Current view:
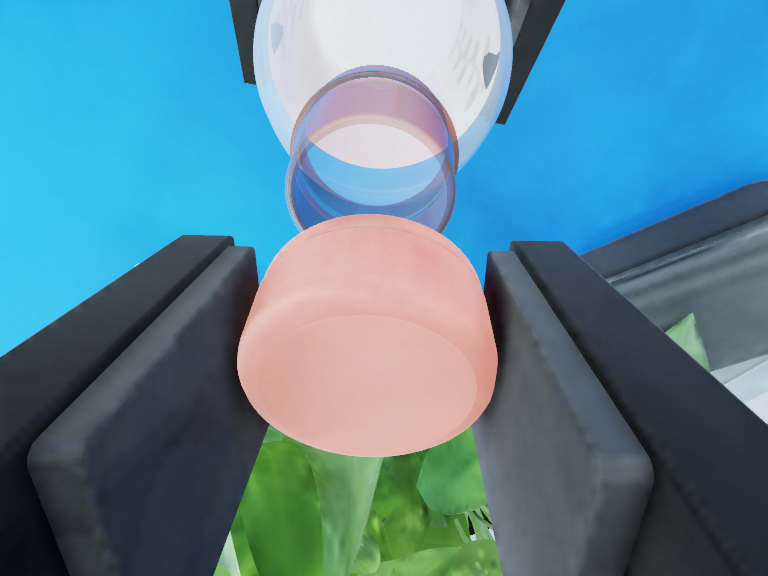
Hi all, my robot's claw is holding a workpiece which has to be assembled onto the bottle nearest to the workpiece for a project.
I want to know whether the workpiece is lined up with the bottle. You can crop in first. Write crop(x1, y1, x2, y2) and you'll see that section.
crop(190, 30, 590, 430)
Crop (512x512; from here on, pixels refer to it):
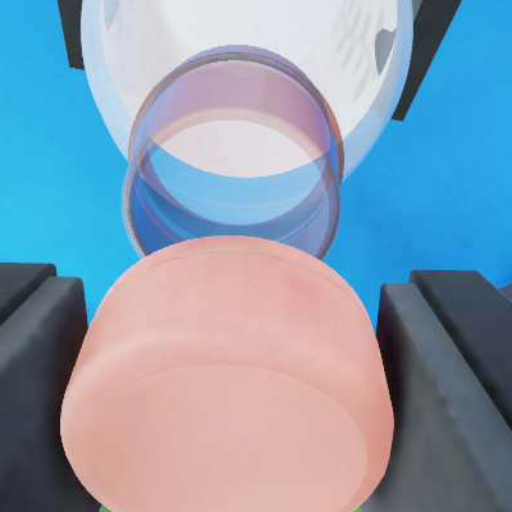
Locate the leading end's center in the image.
[233, 353]
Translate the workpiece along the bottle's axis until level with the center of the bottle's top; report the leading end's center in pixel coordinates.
[238, 282]
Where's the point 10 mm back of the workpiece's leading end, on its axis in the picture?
[229, 424]
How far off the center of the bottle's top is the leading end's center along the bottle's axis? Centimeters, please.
1.34 cm
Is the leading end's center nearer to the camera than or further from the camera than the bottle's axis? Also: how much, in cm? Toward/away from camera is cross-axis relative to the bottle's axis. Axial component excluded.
0.90 cm further
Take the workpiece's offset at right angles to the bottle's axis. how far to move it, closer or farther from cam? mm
closer, 9.0 mm
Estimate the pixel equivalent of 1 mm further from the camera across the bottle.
7.8
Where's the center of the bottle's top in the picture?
[231, 217]
